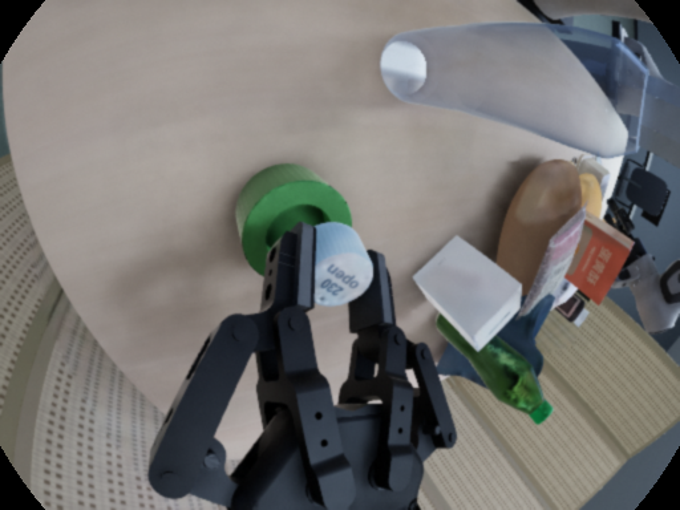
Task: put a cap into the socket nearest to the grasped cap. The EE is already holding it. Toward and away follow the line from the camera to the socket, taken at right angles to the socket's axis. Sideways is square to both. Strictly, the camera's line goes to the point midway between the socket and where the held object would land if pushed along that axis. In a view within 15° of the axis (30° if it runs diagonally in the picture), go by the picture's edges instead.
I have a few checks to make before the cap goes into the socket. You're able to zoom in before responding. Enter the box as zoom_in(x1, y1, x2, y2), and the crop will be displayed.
zoom_in(230, 150, 390, 310)
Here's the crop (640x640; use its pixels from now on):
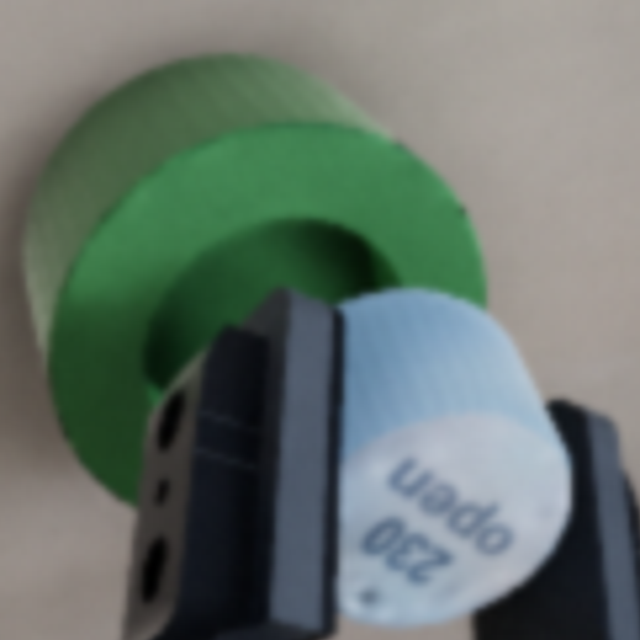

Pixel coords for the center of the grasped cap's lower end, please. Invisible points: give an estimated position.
(387, 404)

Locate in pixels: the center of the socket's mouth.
(280, 348)

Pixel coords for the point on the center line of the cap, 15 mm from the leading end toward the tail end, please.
(419, 485)

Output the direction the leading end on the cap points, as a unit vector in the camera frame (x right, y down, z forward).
[-0.27, -0.61, 0.74]

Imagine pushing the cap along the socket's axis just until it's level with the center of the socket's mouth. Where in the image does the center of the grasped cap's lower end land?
(329, 324)

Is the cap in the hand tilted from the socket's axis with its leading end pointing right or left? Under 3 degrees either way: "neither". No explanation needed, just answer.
right

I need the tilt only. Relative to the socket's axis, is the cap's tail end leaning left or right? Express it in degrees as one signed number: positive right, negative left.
-10

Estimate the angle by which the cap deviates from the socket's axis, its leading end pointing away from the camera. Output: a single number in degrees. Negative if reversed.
0
